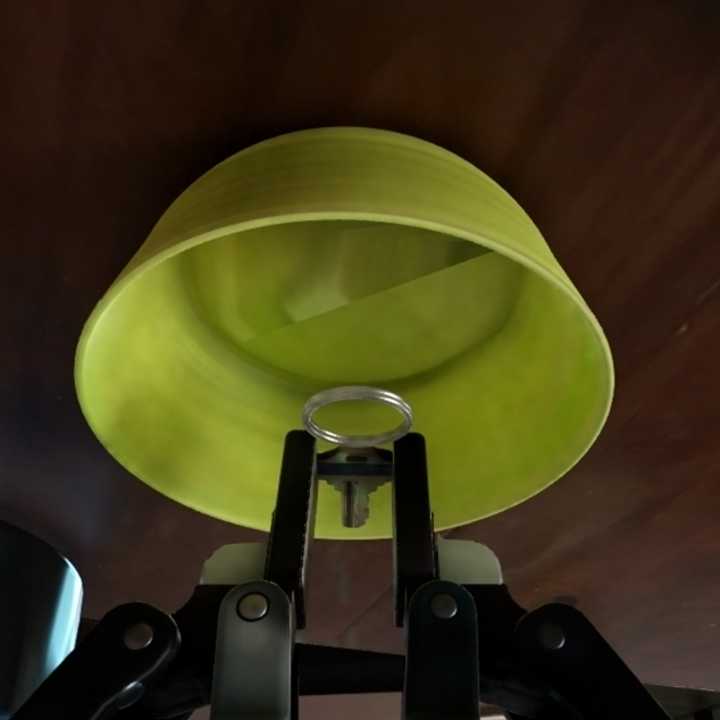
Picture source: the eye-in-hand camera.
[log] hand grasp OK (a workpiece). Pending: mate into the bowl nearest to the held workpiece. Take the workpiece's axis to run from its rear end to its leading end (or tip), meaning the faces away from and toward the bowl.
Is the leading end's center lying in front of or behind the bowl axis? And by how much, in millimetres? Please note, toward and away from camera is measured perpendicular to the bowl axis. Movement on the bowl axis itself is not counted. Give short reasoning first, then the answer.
Leading end at (358, 438), bowl at (350, 424)
Gap along the axis ≈ 8.4 mm
Pushed straight in, it lands at (359, 407)
Its miss has a component of 16.8 px toward the viewer
Scale that way ≈ 2.59 px/mm
Offset = 16.8 / 2.59 = 6.5 mm
Answer: 6.5 mm in front
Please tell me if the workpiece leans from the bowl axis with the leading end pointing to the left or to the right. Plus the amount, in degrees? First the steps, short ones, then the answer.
Leading end at (358, 438)
10 mm back along its center line: (357, 479)
If it were straight, that would be at (358, 476)
The difference has a component of 0.3 px to the left
At about 4.73 px/mm, that's 0.3 / 4.73 = 0.1 mm
Its rear end leans asin(0.1 / 10) = 1° that way, so its leading end points to the right
Answer: 1° right
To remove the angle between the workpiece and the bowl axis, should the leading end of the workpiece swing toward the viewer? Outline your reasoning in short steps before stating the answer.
If it were straight, the workpiece would be seen about 55° from end-on
It's seen about 63° from end-on
Its rear end leans 63 - 55 = 8° away from the viewer, so its leading end points toward the viewer
Answer: no
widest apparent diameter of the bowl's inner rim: 523 px
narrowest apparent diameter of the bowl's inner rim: 314 px
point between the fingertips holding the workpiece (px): (356, 458)
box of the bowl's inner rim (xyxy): [83, 221, 605, 536]
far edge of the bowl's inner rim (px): (349, 537)
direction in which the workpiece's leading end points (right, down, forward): [-0.01, -0.89, 0.45]
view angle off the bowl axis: 54°
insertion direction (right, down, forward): [-0.03, -0.82, 0.57]
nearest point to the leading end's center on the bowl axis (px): (350, 454)
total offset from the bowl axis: 6.8 mm
